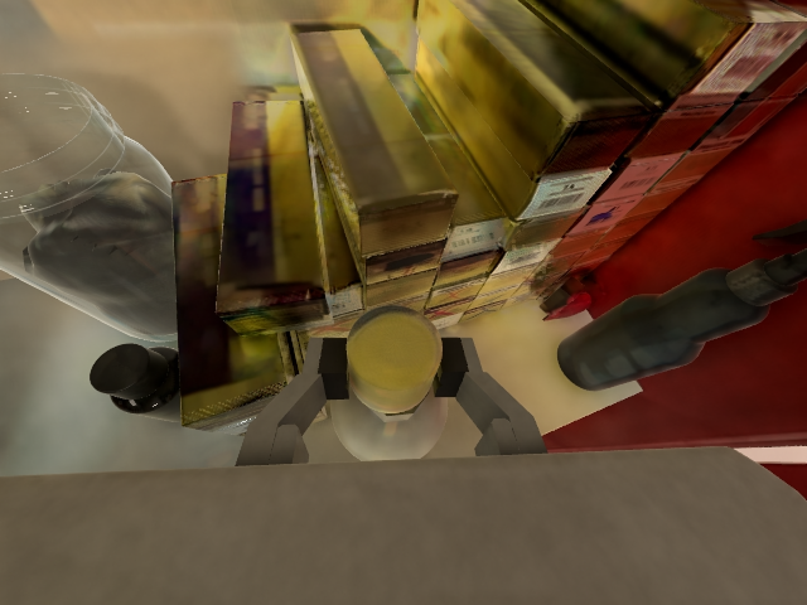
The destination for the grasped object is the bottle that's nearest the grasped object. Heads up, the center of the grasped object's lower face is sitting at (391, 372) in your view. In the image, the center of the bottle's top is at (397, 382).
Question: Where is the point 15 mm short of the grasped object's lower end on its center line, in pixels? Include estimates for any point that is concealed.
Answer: (393, 355)

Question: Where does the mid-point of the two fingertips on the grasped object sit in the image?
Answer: (391, 344)

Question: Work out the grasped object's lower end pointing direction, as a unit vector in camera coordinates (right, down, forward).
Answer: [-0.09, 0.61, 0.79]

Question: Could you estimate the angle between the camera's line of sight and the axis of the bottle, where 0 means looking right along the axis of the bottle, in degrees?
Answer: 13.8

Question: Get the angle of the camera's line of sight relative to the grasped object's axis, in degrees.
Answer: 24.4

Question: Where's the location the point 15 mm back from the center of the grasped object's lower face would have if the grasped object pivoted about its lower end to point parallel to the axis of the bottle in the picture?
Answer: (393, 361)

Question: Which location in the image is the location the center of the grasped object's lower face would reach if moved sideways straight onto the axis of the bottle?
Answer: (398, 379)

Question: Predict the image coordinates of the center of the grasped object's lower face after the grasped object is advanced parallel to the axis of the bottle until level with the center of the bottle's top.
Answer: (390, 376)

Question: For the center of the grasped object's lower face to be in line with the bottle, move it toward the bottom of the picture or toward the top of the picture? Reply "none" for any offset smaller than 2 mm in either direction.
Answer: Down

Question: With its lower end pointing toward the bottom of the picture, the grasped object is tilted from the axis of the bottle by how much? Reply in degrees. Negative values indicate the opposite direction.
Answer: +9.4

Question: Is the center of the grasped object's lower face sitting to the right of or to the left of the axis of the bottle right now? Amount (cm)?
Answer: 0.30 cm left

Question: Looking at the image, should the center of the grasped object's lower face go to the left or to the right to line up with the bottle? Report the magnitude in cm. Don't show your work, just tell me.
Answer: 0.30 cm right

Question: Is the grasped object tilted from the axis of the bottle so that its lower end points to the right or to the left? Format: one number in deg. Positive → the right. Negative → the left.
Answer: +0.4

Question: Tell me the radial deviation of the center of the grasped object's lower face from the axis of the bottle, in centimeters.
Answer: 0.40
